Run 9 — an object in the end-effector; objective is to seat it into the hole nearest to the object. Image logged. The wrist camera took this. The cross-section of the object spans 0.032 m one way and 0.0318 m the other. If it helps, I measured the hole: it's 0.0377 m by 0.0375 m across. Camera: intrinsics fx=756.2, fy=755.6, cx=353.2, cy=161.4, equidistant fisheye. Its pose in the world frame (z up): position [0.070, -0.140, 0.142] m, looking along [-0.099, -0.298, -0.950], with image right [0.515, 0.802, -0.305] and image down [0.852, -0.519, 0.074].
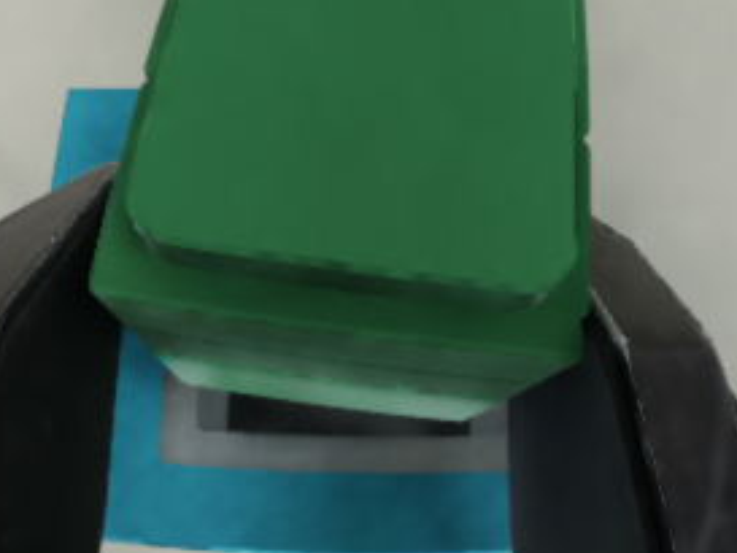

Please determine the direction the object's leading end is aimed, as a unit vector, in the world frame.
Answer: [0.24, -0.53, -0.81]
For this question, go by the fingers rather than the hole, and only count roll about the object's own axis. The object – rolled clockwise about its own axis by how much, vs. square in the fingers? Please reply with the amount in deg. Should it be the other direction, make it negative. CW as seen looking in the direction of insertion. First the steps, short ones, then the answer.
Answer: Across its leading end, its midline runs from (205, 248) to (478, 286)
Square in the fingers, that would run from (203, 262) to (478, 273)
So it's rolled about 6° clockwise
Answer: 6
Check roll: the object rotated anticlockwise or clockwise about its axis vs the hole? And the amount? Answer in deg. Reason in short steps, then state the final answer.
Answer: Across its leading end, its midline runs from (205, 248) to (478, 286)
Matched to the hole, that would run from (203, 263) to (478, 271)
So it's rolled about 6° clockwise
Answer: Clockwise, 6°
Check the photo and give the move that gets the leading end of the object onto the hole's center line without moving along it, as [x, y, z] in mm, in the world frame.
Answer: [0.9, 1.2, -0.4]
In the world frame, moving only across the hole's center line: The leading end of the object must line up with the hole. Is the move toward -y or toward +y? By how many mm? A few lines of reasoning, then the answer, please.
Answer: Move to the right ≈ 1.5 mm, along [0.52, 0.79, -0.32]
Move toward the bottom of the picture ≈ 0.1 mm, along [0.82, -0.36, 0.43]
y: 1.5 × 0.79 + 0.1 × -0.36 = 1.1 mm
Answer: +y, 1.1 mm
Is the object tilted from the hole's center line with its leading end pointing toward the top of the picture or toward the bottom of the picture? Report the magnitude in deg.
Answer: Down, 2°
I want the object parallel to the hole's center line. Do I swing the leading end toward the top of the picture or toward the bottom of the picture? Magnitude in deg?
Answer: Up, 2°
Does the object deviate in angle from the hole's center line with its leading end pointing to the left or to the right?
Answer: Left
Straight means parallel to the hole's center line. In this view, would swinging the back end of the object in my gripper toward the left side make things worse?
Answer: No
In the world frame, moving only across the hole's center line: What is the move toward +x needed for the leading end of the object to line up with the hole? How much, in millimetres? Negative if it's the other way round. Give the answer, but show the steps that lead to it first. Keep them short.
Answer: Move to the right ≈ 1.5 mm, along [0.52, 0.79, -0.32]
Move toward the bottom of the picture ≈ 0.1 mm, along [0.82, -0.36, 0.43]
x: 1.5 × 0.52 + 0.1 × 0.82 = 0.9 mm
Answer: 0.9
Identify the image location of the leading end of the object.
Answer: (341, 268)
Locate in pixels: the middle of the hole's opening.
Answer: (353, 286)
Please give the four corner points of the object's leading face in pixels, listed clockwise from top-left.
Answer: (231, 127), (486, 163), (466, 422), (179, 382)
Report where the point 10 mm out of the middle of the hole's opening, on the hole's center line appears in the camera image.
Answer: (355, 266)
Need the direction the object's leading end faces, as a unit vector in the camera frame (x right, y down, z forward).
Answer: [-0.06, 0.42, 0.91]
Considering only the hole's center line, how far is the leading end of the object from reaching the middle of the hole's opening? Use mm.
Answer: Can't tell exactly when looking along the axis: probably 0 to 10 mm. A side view would help.
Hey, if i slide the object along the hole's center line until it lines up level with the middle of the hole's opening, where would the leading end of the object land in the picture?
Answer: (341, 285)
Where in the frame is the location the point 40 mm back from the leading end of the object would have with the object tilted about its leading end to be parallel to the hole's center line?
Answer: (344, 113)
